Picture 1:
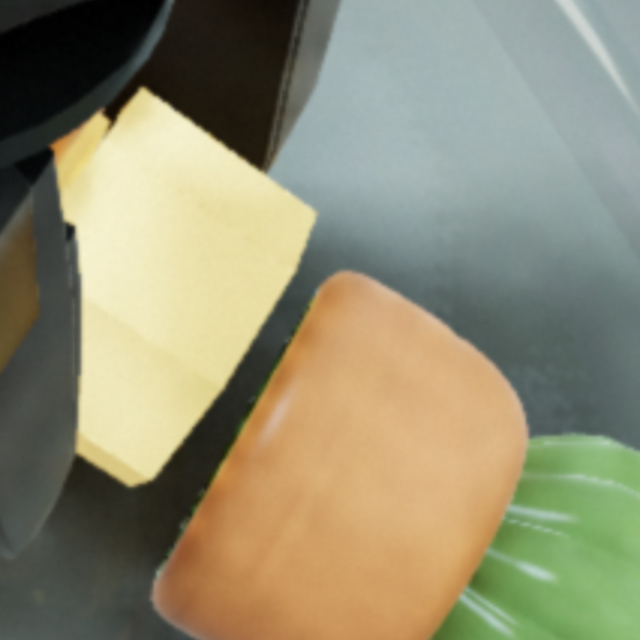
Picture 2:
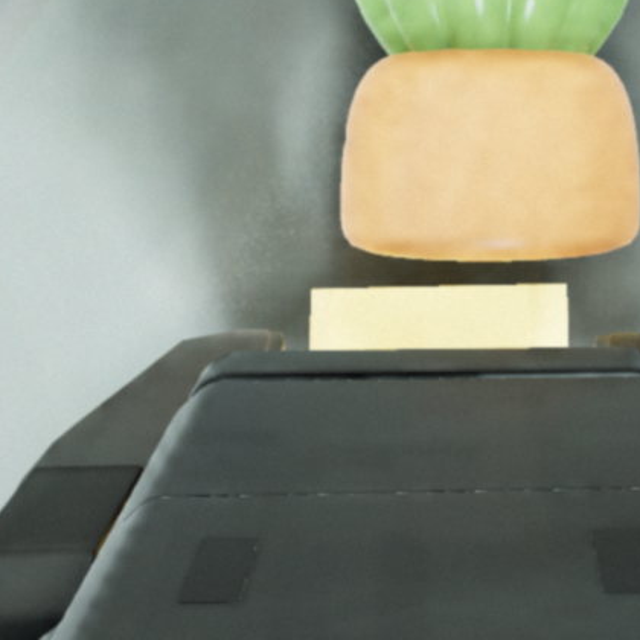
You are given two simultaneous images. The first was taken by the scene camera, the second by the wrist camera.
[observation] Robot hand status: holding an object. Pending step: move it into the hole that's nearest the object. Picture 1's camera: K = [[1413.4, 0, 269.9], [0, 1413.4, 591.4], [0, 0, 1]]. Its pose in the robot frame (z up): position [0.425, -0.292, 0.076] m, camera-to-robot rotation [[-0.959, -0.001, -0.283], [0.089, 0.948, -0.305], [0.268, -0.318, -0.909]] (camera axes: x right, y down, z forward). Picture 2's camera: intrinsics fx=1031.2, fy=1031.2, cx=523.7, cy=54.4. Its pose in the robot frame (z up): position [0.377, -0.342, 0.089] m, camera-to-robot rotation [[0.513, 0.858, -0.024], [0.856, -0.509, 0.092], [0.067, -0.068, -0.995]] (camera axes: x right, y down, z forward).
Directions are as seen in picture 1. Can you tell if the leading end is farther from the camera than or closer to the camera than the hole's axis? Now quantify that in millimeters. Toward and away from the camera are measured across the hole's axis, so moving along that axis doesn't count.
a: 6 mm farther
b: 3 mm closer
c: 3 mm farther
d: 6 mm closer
c
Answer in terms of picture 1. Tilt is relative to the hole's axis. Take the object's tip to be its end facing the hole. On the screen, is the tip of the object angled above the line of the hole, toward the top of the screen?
No
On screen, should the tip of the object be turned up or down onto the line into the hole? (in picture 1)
up
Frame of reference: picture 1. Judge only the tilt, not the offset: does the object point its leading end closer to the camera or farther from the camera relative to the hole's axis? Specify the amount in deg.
Farther, 7.6 degrees
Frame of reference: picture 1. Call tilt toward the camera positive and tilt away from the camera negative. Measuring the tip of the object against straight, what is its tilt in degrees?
-7.6°
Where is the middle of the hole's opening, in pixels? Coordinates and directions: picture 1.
(237, 434)
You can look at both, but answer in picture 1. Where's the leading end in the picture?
(221, 354)
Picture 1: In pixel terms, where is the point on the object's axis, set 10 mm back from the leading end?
(130, 293)
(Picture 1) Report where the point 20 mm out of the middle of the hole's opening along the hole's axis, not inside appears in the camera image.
(44, 324)
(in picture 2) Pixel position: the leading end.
(438, 285)
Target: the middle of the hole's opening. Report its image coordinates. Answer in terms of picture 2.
(491, 244)
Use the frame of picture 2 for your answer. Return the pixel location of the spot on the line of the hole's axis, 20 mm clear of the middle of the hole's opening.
(492, 412)
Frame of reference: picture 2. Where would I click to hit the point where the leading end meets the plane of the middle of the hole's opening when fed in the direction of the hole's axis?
(438, 245)
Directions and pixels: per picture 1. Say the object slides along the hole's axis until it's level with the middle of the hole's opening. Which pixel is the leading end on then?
(266, 380)
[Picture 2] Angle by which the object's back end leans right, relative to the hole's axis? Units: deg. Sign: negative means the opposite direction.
+0.7
